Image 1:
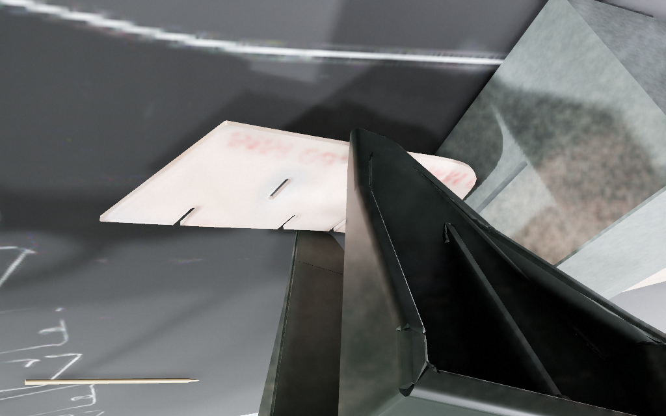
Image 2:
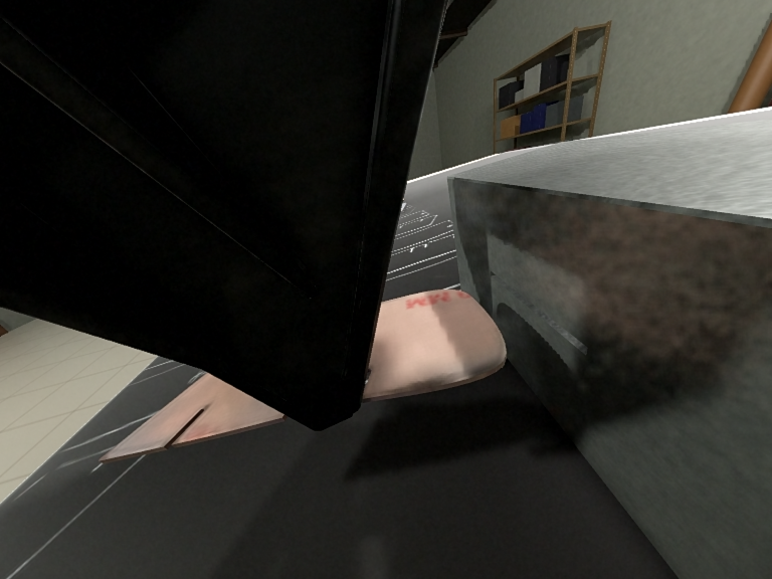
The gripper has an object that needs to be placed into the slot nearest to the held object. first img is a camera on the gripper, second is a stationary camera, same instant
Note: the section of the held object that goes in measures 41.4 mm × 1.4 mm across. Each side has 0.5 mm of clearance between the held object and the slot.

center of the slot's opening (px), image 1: (486, 201)
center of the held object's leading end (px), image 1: (457, 202)
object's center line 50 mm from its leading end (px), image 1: (319, 195)
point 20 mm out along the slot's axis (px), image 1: (439, 199)
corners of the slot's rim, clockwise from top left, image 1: (524, 158), (527, 164), (455, 237), (453, 231)
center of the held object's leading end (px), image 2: (485, 313)
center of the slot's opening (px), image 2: (526, 302)
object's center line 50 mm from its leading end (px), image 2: (325, 358)
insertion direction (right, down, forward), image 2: [0.96, -0.28, -0.03]
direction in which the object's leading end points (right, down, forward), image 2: [0.96, -0.28, -0.03]
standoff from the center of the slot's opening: 12.6 mm
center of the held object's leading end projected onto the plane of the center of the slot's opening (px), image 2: (527, 301)
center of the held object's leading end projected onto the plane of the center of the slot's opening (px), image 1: (486, 204)

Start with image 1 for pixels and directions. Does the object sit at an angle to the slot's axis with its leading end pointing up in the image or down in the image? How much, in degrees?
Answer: down, 0.2°

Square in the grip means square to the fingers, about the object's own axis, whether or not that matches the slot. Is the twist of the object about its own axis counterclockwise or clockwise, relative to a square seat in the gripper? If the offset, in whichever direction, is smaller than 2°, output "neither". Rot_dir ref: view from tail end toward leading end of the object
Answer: clockwise

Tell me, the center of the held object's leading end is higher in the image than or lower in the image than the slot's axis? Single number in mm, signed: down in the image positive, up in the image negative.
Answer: 0.9

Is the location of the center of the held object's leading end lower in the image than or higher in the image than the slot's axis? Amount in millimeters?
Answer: lower, 0.9 mm

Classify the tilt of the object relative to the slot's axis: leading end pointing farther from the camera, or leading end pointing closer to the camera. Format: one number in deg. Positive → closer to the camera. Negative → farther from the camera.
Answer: -0.2

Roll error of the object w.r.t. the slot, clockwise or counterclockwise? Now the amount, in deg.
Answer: clockwise, 0.2°

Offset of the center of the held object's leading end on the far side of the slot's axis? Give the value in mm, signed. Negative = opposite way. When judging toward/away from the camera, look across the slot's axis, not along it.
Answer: 0.0
